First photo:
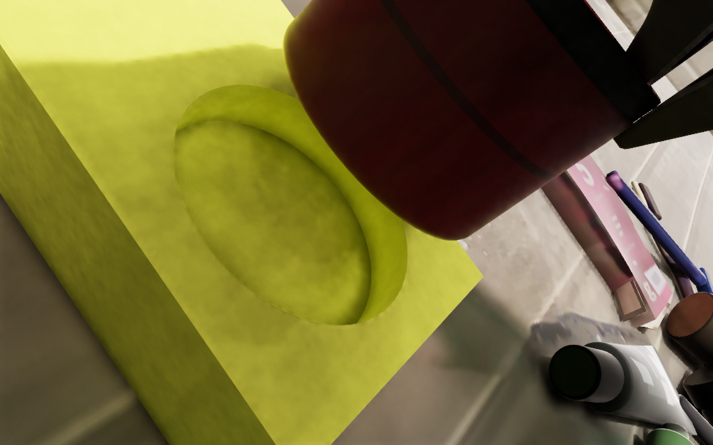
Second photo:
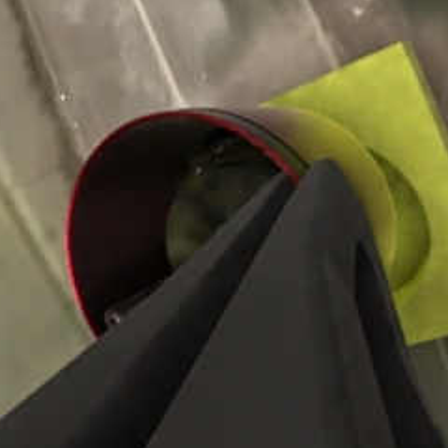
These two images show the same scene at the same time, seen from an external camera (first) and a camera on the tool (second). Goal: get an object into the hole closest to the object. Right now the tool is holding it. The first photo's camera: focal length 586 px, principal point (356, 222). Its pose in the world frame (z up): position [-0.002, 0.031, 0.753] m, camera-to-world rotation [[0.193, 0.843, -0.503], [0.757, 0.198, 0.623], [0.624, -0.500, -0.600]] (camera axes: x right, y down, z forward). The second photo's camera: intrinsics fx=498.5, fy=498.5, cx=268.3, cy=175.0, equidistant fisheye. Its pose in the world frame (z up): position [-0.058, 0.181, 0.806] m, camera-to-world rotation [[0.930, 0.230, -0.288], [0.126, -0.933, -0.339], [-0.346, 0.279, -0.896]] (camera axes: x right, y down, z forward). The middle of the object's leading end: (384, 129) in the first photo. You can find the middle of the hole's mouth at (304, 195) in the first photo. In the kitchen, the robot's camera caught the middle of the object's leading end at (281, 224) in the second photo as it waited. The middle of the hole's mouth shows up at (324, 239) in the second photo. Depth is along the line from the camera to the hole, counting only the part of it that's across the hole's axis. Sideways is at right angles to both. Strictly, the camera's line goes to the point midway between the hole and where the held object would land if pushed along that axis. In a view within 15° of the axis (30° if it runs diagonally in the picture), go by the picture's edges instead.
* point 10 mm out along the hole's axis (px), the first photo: (329, 173)
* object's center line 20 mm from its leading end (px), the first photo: (447, 75)
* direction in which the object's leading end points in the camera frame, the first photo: [-0.70, 0.55, 0.46]
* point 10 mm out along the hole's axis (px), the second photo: (316, 252)
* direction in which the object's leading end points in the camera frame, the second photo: [0.41, -0.13, 0.90]
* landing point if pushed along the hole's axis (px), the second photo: (302, 200)
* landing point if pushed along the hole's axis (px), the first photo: (333, 175)
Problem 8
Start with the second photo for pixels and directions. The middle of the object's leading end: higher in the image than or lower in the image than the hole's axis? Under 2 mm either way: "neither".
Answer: higher
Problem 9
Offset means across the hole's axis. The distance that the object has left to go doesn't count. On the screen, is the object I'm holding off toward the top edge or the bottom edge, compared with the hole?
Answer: top
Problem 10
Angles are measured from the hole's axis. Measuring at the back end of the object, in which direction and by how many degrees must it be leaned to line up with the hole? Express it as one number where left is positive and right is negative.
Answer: -4°
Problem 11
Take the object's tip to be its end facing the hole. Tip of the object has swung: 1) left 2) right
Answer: 2
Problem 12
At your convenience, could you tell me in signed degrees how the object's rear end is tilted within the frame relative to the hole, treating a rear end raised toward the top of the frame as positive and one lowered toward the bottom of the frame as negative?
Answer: +8°
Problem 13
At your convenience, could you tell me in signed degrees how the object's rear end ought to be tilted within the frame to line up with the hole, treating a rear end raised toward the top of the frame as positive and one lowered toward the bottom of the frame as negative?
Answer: -8°
